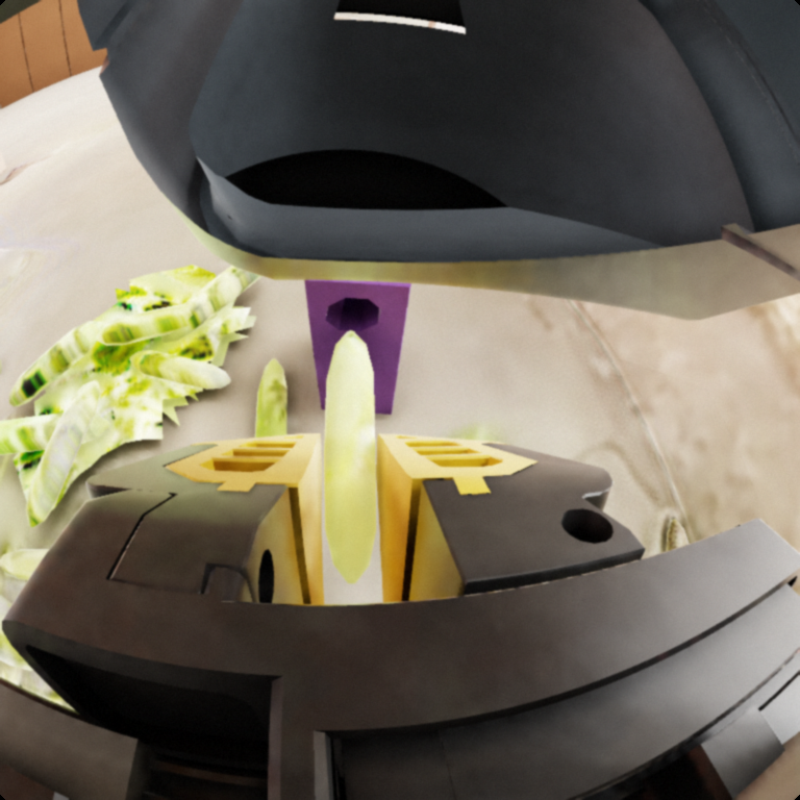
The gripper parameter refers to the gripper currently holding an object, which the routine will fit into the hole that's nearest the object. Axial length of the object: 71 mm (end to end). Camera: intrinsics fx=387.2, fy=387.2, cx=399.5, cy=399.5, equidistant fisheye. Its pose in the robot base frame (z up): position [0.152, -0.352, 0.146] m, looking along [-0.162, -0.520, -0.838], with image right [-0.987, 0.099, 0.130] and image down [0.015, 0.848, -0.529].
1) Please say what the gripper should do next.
Tilt the object's back end 6° left and 14° toward the camera, pivoting on its leading end. Then push it straight in.
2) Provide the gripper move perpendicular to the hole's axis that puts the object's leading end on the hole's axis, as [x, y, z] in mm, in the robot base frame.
[0.0, 0.0, 0.0]
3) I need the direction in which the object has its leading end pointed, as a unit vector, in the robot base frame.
[-0.03, -0.97, 0.25]
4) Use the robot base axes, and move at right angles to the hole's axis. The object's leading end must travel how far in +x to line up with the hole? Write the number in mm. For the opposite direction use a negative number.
0.0
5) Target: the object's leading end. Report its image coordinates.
(350, 331)
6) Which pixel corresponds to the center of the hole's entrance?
(353, 315)
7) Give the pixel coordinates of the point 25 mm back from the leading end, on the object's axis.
(349, 412)
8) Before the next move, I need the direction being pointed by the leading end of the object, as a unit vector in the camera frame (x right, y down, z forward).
[-0.03, -0.95, 0.30]
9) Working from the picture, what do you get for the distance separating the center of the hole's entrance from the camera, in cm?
12.1 cm
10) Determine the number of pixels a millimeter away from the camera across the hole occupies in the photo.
2.2
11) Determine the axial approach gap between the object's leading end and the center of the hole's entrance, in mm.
7.1 mm
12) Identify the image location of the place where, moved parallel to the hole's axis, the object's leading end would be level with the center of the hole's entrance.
(352, 315)
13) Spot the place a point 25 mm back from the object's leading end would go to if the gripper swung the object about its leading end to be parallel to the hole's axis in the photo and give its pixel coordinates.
(341, 403)
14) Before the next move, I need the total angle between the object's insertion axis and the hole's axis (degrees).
15°
